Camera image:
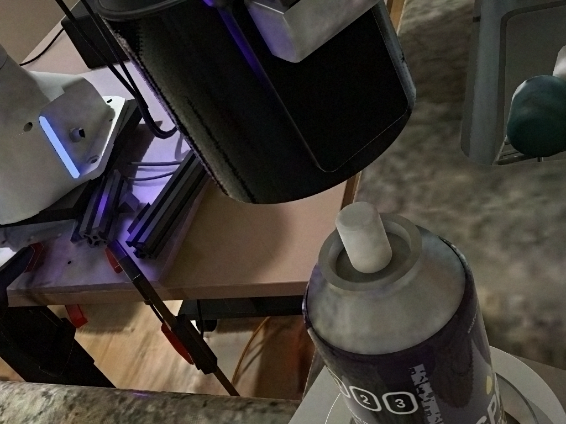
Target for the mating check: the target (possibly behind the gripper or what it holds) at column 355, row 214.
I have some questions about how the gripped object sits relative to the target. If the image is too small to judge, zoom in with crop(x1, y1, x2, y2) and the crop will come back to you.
crop(130, 20, 440, 330)
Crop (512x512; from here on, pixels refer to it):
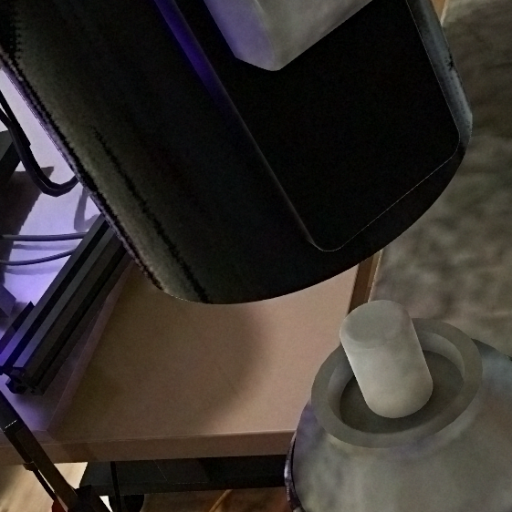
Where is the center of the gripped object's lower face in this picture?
[293, 169]
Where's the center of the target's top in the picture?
[372, 321]
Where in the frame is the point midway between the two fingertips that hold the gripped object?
[271, 138]
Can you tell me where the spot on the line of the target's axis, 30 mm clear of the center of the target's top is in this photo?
[317, 175]
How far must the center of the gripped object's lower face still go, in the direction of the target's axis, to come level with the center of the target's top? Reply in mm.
33 mm
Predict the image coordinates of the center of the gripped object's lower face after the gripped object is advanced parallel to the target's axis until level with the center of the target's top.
[357, 332]
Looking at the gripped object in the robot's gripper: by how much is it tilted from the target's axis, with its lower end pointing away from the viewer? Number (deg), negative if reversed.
1
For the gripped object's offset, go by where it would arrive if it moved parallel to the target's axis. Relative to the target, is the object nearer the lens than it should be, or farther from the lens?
Nearer
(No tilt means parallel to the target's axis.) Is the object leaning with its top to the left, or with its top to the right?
Top to the left
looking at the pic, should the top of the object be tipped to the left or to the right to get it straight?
right
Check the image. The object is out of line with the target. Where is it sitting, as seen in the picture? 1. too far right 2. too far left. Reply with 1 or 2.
2
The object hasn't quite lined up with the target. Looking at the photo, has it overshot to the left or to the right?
It has overshot to the left.
